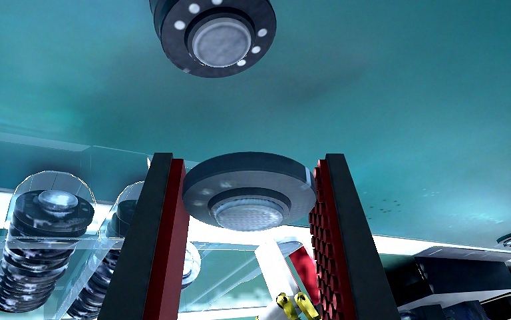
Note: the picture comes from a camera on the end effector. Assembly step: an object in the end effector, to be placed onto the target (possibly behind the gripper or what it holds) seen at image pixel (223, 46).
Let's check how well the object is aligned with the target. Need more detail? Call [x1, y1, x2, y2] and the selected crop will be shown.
[130, 0, 410, 280]
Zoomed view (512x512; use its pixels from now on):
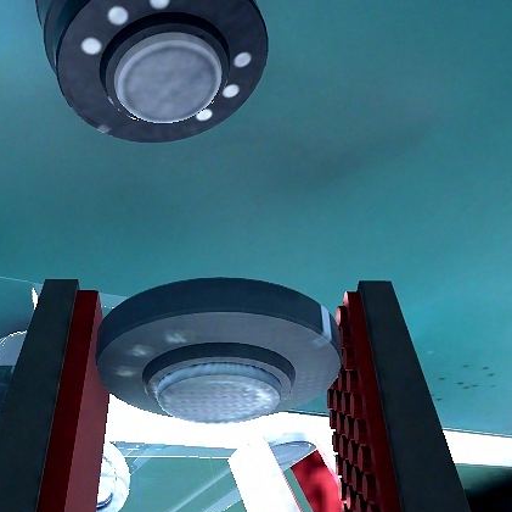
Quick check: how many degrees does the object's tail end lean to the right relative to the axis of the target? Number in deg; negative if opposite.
-11
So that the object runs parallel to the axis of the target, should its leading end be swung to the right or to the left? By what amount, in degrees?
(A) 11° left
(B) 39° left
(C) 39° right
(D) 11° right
A
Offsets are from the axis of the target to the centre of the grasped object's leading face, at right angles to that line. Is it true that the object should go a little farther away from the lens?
No
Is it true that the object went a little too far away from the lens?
Yes
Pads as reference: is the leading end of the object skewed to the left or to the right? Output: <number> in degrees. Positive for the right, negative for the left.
-1
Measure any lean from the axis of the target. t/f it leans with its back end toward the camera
true
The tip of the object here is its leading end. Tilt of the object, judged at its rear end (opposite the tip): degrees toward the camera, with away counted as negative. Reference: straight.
2°
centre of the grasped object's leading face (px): [218, 342]
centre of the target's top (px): [170, 85]
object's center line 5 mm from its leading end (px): [218, 372]
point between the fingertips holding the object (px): [218, 342]
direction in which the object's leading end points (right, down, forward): [-0.02, -0.84, 0.54]
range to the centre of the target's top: 12.3 cm
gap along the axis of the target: 42 mm
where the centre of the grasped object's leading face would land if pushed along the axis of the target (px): [169, 141]
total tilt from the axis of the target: 11°
